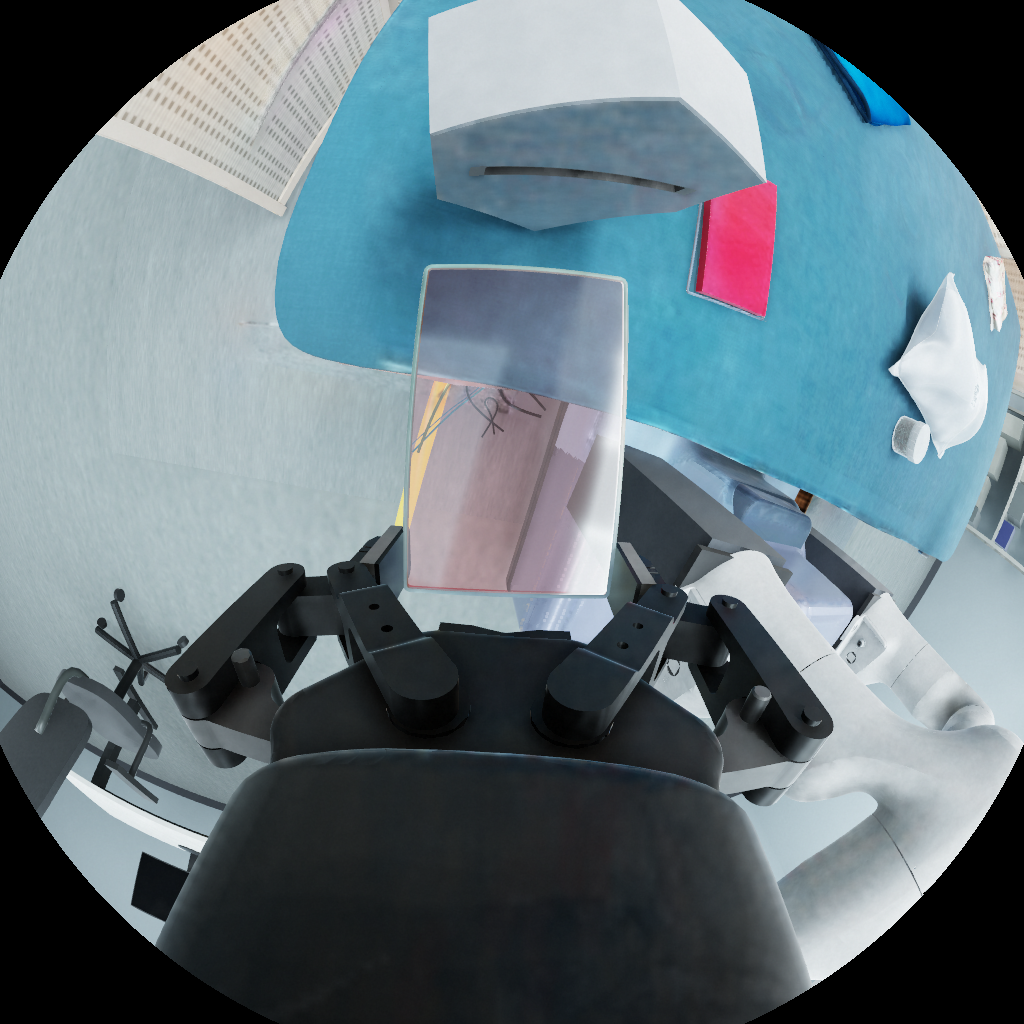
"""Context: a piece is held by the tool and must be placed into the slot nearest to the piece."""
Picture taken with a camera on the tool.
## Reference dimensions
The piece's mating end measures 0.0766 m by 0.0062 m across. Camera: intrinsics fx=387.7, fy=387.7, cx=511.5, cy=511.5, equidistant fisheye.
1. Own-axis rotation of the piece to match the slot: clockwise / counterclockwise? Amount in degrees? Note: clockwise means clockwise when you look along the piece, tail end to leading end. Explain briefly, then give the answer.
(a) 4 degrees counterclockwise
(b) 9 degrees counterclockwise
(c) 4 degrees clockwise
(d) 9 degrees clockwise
Across its leading end, its midline runs from x=426, y=266 to x=623, y=278
Matched to the slot, that would run from x=424, y=260 to x=618, y=283
So it's rolled about 9° counterclockwise
Answer: d
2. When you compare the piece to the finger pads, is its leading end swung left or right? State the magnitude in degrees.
1 degree left
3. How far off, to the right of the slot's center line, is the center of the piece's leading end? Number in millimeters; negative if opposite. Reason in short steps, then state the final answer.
Leading end at x=525, y=267, slot at x=590, y=175
Gap along the axis ≈ 39.1 mm
Pushed straight in, it lands at x=519, y=174
Its miss has a component of 70.8 px left
Scale that way ≈ 2.7 px/mm
Offset = 70.8 / 2.7 = 26.2 mm
Answer: -26.2
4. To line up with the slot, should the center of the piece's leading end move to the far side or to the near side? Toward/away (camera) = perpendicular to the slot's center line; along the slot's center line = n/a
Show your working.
Leading end at x=525, y=267, slot at x=590, y=175
Gap along the axis ≈ 39.1 mm
Pushed straight in, it lands at x=519, y=174
Its miss has a component of 2.9 px to the near side
Scale that way ≈ 0.87 px/mm
Offset = 2.9 / 0.87 = 3.3 mm
Answer: Far side
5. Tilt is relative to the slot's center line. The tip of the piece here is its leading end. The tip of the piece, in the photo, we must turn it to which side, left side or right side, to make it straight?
left
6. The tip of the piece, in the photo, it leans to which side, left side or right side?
right
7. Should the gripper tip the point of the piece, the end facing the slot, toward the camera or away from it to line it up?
Toward the camera
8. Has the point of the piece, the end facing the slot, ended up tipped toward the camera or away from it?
Away from it
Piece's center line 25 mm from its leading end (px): x=521, y=329
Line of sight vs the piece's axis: 65 degrees
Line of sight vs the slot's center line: 69 degrees
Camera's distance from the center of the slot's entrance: 16.5 cm
